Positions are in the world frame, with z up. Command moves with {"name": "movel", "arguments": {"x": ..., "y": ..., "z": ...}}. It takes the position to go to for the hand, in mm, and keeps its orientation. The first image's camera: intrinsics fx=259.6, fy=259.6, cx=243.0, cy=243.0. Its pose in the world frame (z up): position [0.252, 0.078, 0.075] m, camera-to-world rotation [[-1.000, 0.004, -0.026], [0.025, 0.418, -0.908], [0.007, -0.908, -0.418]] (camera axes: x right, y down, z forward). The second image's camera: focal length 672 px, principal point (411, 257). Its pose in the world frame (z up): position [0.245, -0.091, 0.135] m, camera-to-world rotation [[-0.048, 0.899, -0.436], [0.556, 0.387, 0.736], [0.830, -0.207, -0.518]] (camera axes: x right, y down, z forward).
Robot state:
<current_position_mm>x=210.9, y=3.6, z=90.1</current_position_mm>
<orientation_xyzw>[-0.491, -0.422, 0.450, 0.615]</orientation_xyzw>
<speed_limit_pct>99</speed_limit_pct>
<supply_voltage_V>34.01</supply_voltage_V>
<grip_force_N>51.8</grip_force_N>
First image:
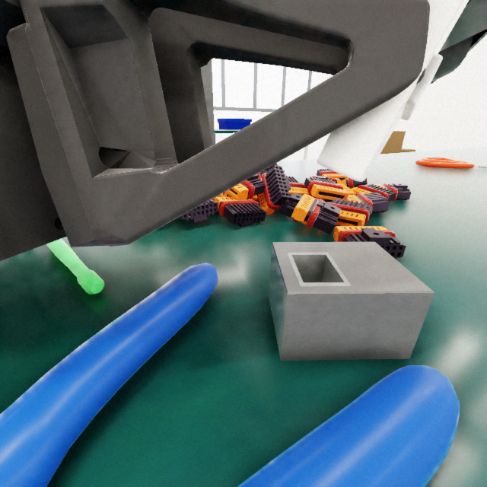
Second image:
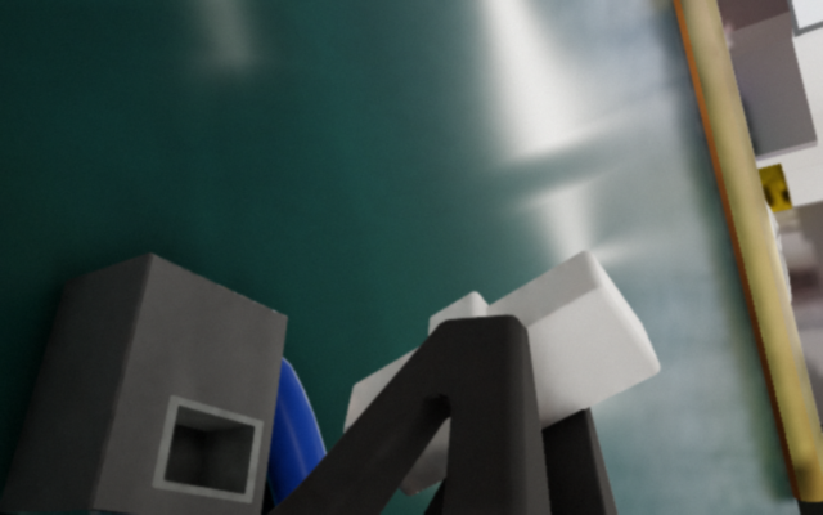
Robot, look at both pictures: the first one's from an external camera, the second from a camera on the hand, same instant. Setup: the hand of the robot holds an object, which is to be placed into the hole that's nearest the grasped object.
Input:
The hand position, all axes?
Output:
x=210.9, y=3.6, z=90.1

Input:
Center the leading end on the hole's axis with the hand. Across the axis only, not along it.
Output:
{"name": "movel", "arguments": {"x": 211.8, "y": -3.6, "z": 90.1}}

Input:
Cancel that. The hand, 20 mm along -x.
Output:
{"name": "movel", "arguments": {"x": 190.9, "y": 3.6, "z": 90.1}}
